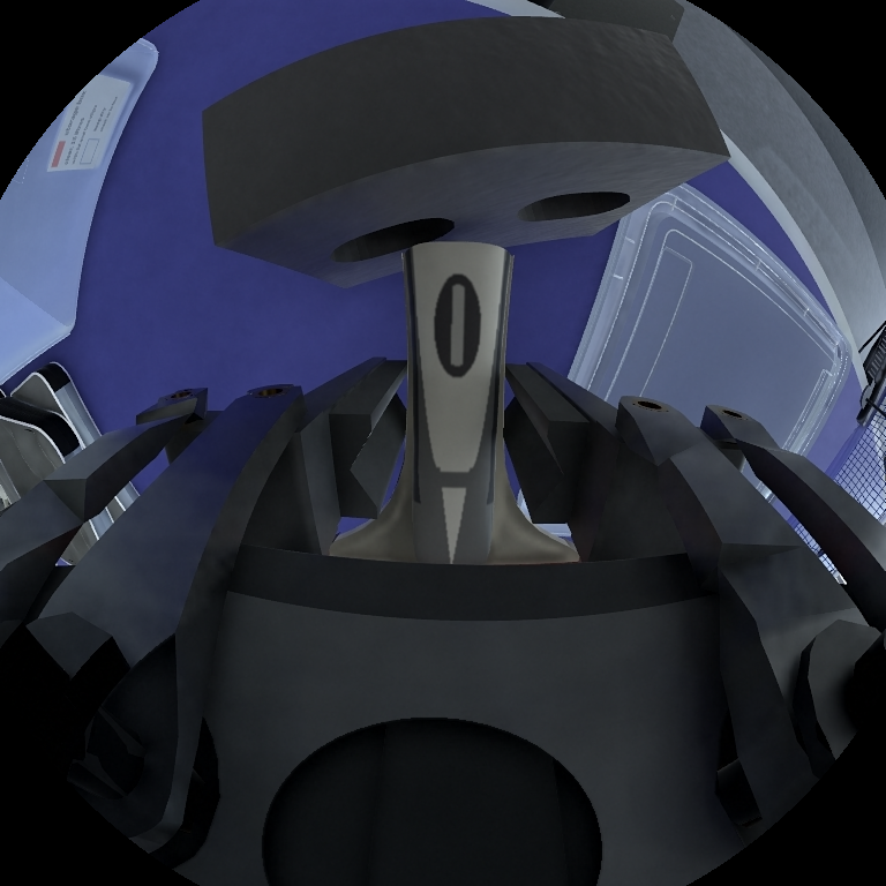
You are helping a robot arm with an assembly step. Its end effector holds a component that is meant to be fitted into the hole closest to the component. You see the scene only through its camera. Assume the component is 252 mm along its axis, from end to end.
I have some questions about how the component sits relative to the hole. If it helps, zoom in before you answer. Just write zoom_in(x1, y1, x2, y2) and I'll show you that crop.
zoom_in(240, 150, 710, 620)
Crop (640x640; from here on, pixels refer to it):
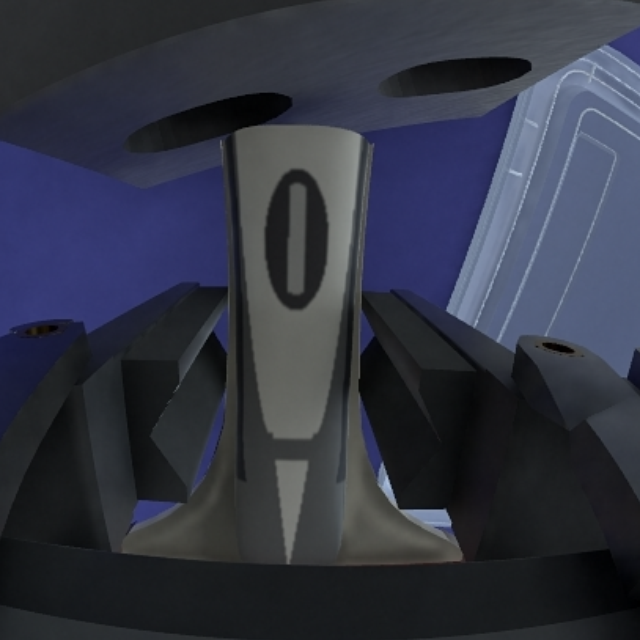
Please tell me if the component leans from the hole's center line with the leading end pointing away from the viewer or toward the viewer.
Away
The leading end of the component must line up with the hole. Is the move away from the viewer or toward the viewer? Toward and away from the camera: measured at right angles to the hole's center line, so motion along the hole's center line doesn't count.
Toward
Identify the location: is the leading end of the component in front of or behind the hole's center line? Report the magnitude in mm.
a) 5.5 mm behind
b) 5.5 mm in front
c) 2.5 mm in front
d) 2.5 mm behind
a
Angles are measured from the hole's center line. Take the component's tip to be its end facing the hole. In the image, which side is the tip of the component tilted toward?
Right
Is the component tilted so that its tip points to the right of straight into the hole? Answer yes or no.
yes
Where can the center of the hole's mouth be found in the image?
(207, 124)
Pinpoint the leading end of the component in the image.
(297, 143)
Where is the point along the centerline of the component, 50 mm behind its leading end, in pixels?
(293, 355)
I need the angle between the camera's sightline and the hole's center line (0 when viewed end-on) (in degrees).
73°
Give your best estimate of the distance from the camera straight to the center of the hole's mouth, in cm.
11.3 cm
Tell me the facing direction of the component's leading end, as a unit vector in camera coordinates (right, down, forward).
[0.02, -0.99, -0.15]
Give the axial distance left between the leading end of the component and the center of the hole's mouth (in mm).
8.7 mm
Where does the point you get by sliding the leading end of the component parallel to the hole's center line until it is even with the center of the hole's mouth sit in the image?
(287, 110)
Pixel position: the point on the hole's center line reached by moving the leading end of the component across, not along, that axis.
(216, 158)
